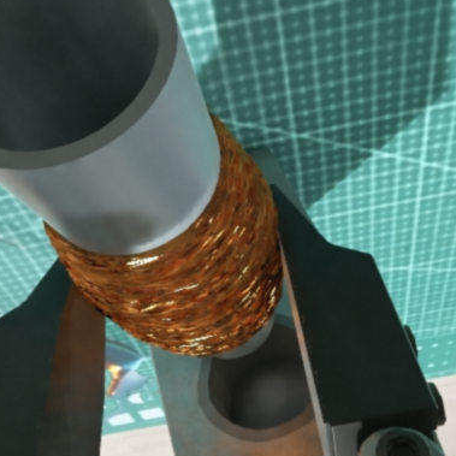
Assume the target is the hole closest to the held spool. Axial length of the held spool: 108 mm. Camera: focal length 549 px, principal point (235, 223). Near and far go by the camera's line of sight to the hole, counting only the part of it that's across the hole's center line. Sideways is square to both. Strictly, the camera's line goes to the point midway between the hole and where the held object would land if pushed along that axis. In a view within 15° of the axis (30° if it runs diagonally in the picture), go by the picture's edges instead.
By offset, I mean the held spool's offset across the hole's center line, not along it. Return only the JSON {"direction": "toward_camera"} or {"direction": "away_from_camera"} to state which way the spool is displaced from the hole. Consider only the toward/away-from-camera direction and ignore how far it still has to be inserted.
{"direction": "away_from_camera"}
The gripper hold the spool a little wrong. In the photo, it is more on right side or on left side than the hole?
Left side
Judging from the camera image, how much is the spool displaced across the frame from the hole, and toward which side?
1.2 mm toward the left
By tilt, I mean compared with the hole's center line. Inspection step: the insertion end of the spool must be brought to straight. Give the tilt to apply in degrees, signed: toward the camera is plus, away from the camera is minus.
19°
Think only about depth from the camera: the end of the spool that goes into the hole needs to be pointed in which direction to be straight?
Toward the camera
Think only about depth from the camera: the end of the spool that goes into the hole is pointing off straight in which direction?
Away from the camera
